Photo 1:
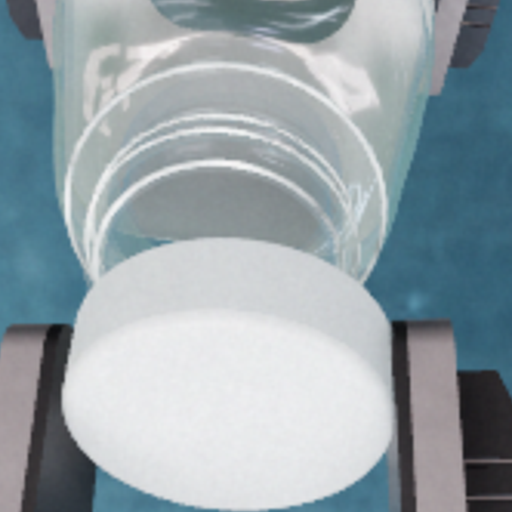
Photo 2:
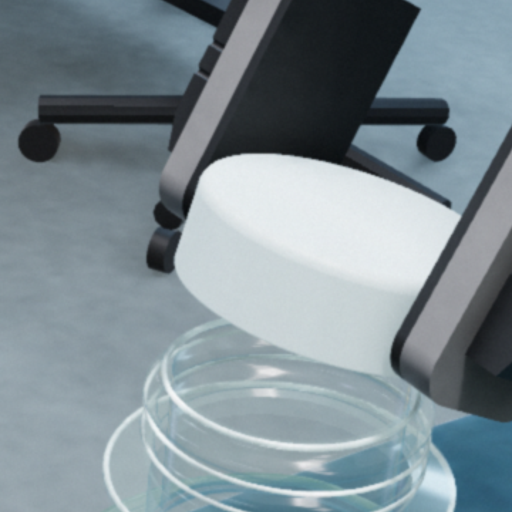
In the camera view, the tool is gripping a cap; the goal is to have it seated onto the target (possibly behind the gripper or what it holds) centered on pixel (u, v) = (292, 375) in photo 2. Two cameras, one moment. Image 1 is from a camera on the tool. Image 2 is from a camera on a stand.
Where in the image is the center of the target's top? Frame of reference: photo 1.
(219, 277)
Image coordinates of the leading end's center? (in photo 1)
(234, 352)
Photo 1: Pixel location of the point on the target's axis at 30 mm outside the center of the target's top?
(202, 443)
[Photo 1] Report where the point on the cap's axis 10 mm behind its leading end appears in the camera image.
(228, 418)
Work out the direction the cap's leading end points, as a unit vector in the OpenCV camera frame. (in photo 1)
[0.05, -0.79, 0.62]
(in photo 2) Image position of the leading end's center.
(328, 302)
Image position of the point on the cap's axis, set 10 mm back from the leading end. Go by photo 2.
(353, 228)
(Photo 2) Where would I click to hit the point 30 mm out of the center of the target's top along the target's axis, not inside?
(319, 147)
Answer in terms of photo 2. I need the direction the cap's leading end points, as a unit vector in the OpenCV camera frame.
[-0.30, 0.88, 0.36]
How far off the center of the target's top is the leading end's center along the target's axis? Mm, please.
7.8 mm
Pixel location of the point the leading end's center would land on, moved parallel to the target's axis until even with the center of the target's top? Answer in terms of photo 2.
(321, 357)
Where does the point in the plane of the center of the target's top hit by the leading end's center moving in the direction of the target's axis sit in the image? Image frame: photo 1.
(236, 315)
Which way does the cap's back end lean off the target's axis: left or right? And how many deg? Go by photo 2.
10 degrees right
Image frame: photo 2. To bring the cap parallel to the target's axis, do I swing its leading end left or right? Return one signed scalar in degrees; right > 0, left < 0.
10
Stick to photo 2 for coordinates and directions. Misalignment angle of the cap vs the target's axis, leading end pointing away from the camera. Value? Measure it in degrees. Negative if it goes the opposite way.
-6
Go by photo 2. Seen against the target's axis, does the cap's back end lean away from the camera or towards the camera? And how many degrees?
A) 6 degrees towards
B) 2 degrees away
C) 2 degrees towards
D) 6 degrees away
D
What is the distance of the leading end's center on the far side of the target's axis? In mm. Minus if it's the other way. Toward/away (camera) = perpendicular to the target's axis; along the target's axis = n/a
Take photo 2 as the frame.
5.4
